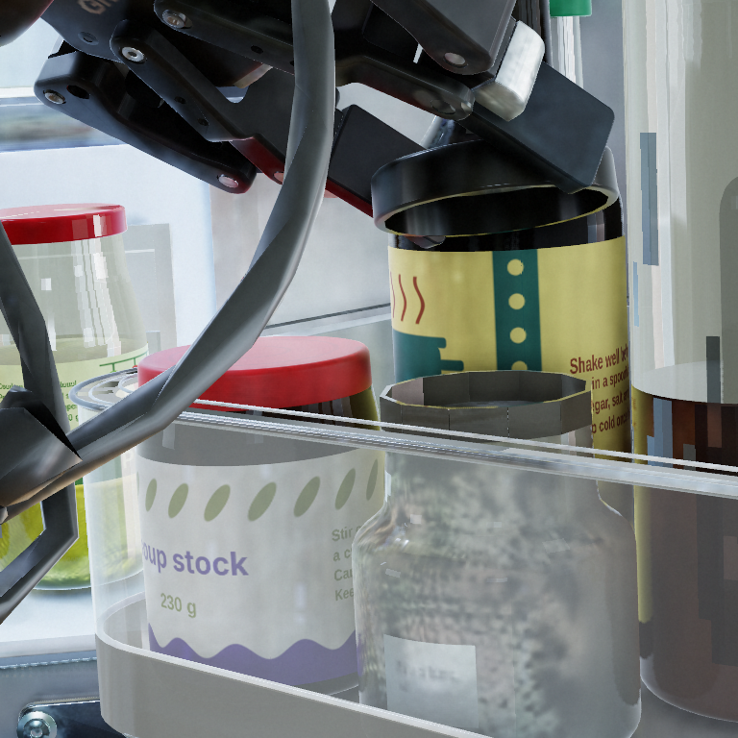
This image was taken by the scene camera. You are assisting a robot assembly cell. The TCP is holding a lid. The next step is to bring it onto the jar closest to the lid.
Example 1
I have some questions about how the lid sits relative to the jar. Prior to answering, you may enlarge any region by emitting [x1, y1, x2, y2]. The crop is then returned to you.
[300, 90, 690, 480]
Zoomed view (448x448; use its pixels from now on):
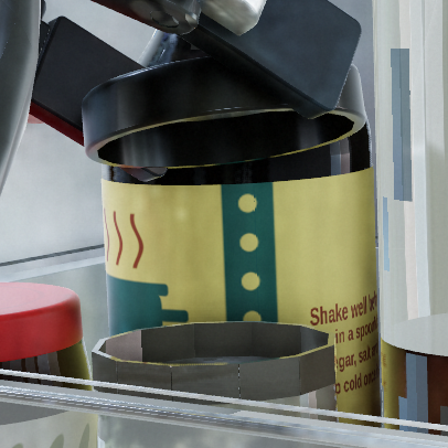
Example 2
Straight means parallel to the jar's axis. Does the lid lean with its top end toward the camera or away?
away
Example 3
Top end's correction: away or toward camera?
toward
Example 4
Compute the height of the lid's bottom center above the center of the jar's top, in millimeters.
42.5
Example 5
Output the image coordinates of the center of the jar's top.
[214, 341]
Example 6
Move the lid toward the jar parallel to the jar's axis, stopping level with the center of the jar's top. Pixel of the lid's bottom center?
[231, 340]
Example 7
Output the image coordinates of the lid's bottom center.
[225, 140]
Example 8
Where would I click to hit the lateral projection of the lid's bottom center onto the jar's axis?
[207, 141]
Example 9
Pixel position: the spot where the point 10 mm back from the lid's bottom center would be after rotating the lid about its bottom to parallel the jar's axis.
[223, 92]
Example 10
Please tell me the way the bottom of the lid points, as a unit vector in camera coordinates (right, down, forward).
[0.10, 0.99, -0.11]
